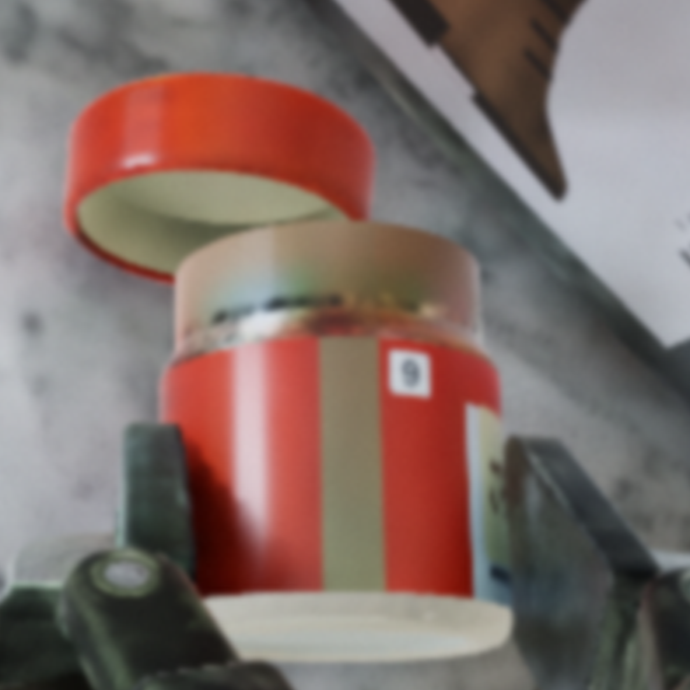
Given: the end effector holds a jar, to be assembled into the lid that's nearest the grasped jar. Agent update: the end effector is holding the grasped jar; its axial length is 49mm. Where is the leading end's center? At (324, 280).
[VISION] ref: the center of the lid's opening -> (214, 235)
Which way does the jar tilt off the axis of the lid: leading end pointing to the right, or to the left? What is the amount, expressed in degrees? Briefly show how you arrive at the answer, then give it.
Leading end at (324, 280)
30 mm back along its center line: (328, 498)
If it were straight, that would be at (311, 497)
The difference has a component of 17.4 px to the right
At about 7.8 px/mm, that's 17.4 / 7.8 = 2.2 mm
Its tail end leans asin(2.2 / 30) = 4° that way, so its leading end points to the left
=> Left, 4°
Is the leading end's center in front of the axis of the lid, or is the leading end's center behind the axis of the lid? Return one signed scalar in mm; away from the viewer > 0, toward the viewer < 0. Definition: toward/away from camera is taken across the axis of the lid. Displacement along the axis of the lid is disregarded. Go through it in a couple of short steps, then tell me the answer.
Leading end at (324, 280), lid at (214, 235)
Gap along the axis ≈ 8.3 mm
Pushed straight in, it lands at (328, 223)
Its miss has a component of 17.8 px toward the viewer
Scale that way ≈ 2.94 px/mm
Offset = 17.8 / 2.94 = 6.1 mm
=> -6.1
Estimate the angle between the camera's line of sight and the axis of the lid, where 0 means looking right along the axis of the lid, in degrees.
66°
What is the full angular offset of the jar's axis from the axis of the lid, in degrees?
4°
